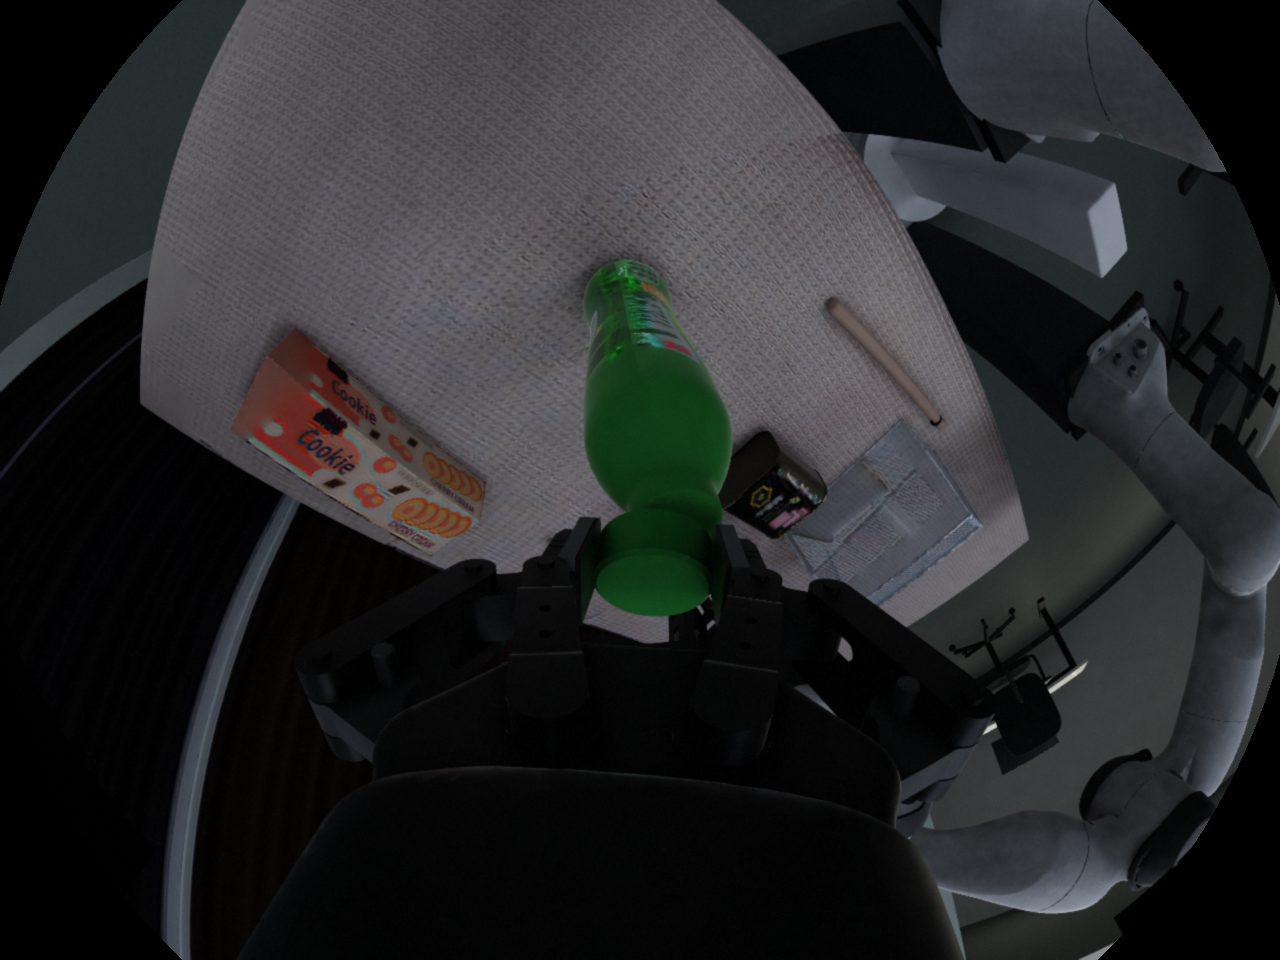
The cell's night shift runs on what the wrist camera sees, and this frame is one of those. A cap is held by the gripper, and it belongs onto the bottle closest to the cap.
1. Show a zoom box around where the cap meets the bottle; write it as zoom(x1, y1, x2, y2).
zoom(530, 400, 790, 660)
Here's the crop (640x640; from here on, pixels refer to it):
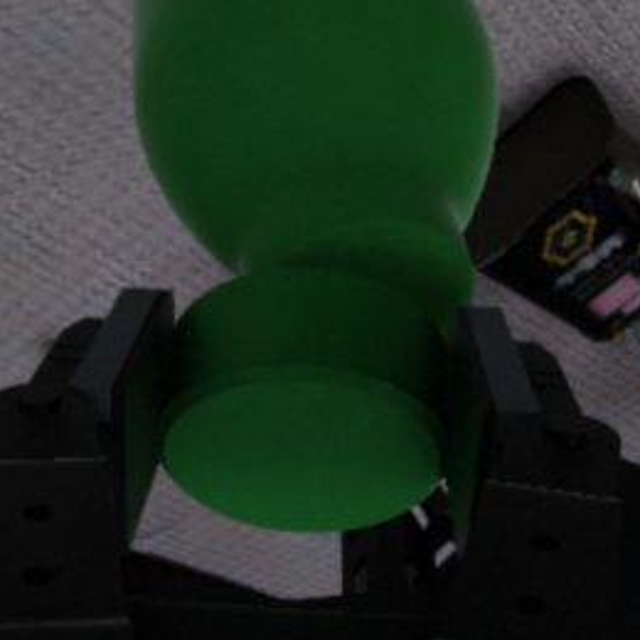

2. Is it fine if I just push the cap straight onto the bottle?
No. Swing the cap's tail end 10.4° right, pivoting on its leading end. Shift the cap 0.93 cm right and 0.21 cm towards the camera. Then guide it straight on.

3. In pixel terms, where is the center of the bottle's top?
(364, 312)

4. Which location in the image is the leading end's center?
(308, 362)

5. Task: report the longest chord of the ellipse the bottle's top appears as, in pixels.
226

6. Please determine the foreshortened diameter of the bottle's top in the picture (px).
149

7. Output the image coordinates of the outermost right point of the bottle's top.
(476, 290)

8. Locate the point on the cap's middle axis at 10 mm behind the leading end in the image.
(304, 419)

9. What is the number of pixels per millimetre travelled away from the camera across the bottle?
4.5

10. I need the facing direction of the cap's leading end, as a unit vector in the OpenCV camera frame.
[0.08, -0.69, 0.72]

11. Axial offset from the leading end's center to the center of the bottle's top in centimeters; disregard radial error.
0.56 cm

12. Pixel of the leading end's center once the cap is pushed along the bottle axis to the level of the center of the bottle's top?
(303, 333)

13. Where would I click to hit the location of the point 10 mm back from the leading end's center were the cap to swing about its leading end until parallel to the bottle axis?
(317, 418)

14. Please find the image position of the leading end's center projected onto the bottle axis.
(371, 341)
